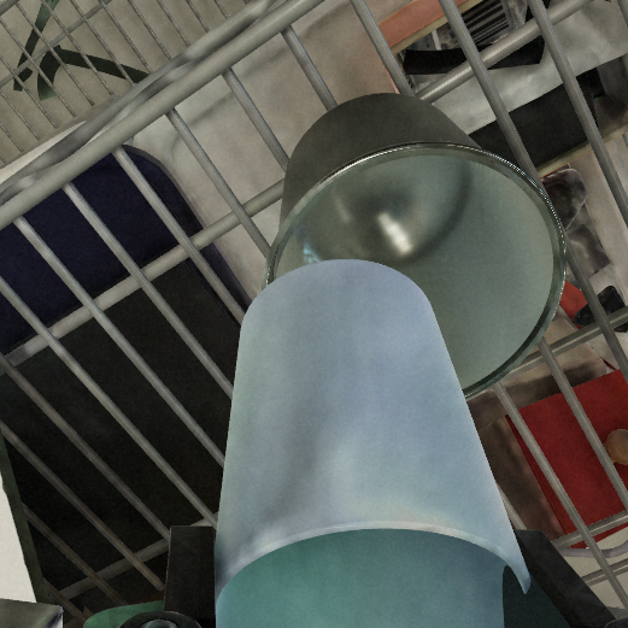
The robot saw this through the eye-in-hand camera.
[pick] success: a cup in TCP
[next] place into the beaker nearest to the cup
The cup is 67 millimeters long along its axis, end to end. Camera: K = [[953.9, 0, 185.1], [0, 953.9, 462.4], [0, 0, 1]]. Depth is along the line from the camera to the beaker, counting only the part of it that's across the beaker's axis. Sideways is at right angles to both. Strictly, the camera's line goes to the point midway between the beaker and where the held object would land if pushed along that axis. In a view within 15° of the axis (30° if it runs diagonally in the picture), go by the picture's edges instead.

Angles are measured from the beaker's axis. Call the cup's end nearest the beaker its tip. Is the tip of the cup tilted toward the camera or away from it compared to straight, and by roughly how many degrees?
Toward the camera, 12°

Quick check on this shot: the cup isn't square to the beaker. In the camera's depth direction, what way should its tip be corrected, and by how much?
Away from the camera, 12°

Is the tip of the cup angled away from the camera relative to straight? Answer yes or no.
no

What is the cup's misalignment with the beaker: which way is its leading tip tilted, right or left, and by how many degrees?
Right, 4 degrees

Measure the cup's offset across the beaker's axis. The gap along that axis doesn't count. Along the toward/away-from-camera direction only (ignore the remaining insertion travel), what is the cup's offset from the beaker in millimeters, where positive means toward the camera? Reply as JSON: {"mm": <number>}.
{"mm": 19.8}

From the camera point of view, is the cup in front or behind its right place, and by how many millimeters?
In front, 19.8 mm

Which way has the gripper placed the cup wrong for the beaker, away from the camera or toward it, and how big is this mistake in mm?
Toward the camera, 19.8 mm.

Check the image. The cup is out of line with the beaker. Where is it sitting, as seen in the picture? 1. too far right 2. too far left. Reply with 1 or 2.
2
